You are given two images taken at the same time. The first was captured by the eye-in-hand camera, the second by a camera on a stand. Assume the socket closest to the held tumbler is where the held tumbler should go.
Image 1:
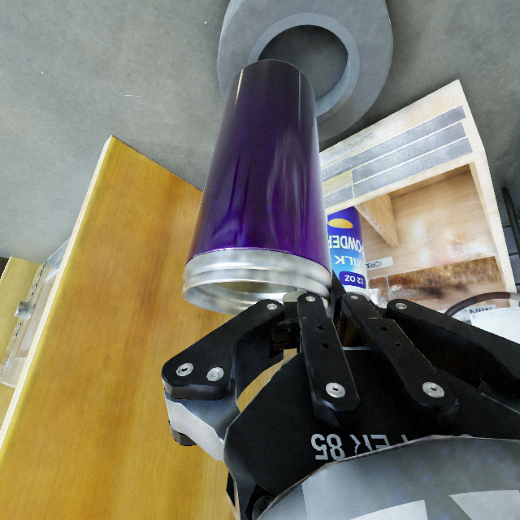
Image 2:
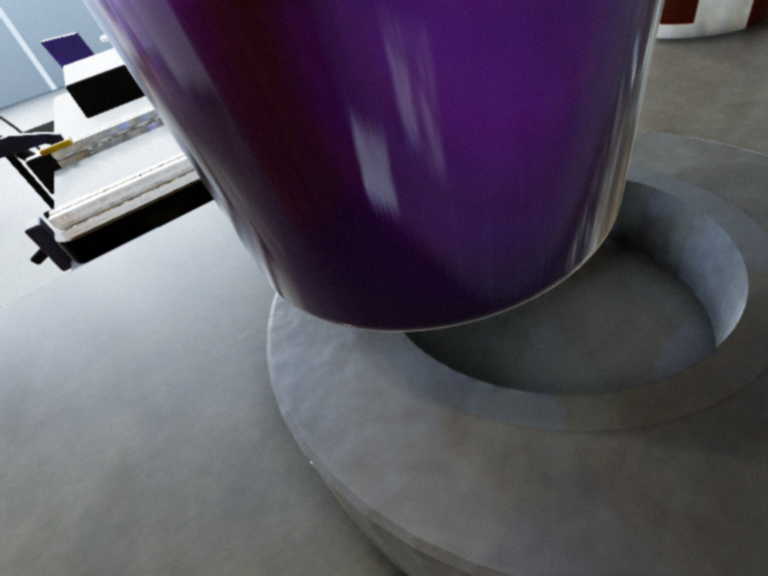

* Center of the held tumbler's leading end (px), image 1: (270, 103)
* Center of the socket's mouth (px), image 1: (301, 80)
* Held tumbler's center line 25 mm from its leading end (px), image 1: (268, 126)
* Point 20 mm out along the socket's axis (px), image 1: (301, 97)
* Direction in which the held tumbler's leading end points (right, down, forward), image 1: [0.07, -0.92, 0.38]
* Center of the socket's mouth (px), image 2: (541, 254)
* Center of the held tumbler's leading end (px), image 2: (426, 209)
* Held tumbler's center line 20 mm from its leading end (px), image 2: (406, 110)
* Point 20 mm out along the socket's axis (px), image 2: (543, 175)
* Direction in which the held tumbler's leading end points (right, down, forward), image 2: [0.24, 0.71, 0.66]
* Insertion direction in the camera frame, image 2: [0.22, 0.73, 0.65]
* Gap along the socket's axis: 19.7 mm
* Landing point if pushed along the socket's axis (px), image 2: (439, 281)
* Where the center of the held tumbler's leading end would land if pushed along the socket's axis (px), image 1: (271, 86)
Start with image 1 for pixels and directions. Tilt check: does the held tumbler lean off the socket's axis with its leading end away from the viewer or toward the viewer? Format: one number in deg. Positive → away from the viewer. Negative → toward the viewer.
-1
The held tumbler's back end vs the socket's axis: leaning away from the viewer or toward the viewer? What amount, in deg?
1° away
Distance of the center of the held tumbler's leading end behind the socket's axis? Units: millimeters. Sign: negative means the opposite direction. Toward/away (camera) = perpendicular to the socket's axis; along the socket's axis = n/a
+3.9
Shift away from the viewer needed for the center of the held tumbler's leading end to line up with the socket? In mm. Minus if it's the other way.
-3.9
